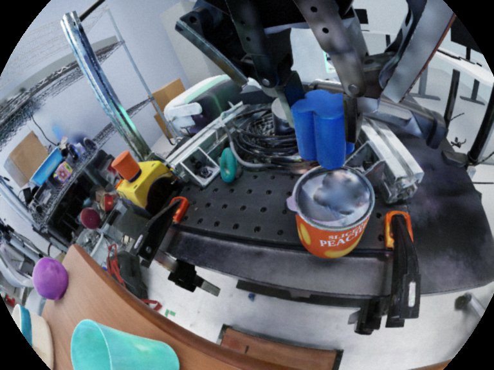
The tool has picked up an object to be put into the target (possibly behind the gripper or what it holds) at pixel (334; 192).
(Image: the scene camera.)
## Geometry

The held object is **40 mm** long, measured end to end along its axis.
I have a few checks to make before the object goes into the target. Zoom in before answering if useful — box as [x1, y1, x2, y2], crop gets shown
[240, 60, 440, 260]
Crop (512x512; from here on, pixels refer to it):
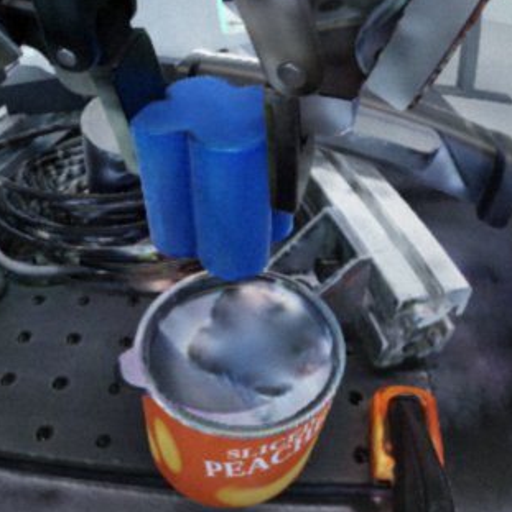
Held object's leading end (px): (222, 229)
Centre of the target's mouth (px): (240, 339)
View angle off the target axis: 39°
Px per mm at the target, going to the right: 3.3
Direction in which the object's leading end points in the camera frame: [0.31, 0.64, 0.70]
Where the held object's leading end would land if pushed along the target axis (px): (222, 284)
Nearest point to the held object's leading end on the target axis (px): (245, 284)
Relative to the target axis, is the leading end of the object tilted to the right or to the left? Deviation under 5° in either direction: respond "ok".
ok
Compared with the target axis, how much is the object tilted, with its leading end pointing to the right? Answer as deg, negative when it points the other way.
1
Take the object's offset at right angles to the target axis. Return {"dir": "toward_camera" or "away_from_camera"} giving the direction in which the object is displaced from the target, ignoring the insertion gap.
{"dir": "away_from_camera"}
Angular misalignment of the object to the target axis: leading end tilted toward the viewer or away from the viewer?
Away
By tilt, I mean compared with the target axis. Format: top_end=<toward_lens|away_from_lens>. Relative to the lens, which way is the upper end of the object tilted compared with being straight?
top_end=toward_lens
